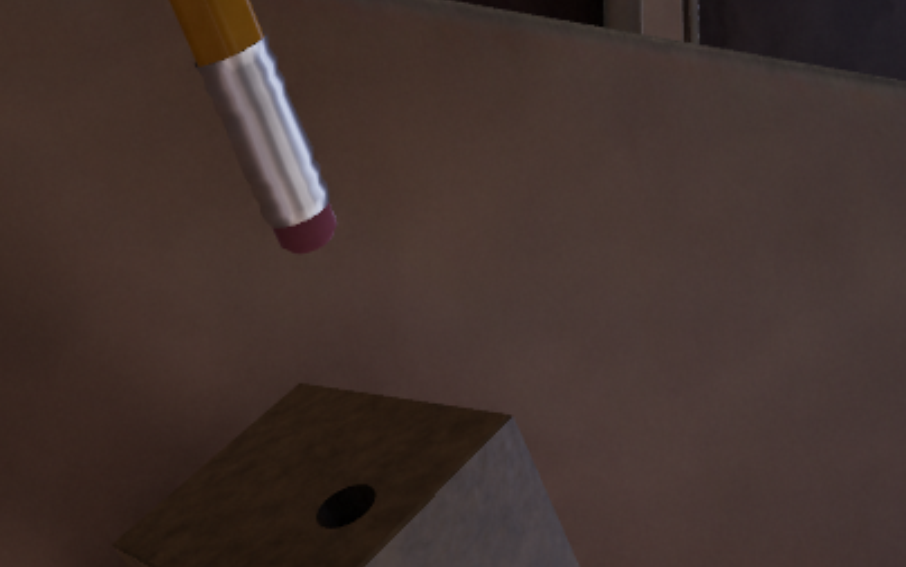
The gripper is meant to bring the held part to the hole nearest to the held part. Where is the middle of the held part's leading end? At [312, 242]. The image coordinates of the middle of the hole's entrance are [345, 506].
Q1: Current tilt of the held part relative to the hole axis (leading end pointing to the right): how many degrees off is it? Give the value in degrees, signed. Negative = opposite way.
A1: -3
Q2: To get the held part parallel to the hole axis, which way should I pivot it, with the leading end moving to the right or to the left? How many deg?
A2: Right, 3°
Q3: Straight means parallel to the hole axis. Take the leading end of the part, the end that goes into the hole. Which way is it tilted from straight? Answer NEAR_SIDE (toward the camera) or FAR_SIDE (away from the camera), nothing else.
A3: FAR_SIDE
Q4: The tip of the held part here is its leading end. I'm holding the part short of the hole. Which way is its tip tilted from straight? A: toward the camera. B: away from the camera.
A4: B
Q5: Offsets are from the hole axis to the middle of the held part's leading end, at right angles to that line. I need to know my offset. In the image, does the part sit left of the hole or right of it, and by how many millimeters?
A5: Right of it, 11 mm
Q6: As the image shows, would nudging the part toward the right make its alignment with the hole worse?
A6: Yes
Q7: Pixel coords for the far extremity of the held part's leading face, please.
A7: [305, 232]
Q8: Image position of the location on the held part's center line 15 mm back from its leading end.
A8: [258, 115]
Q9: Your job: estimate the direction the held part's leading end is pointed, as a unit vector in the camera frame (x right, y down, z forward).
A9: [0.37, 0.77, 0.53]
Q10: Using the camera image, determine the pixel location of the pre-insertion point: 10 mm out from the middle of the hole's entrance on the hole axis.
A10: [311, 445]
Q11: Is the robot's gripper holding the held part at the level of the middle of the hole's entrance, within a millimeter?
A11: No
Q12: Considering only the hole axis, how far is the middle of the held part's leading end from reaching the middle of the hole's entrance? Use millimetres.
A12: 33 mm
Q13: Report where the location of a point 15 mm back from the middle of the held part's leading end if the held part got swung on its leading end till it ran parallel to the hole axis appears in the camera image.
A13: [248, 117]
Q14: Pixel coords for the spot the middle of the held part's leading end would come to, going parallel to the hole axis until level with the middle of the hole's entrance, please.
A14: [427, 469]
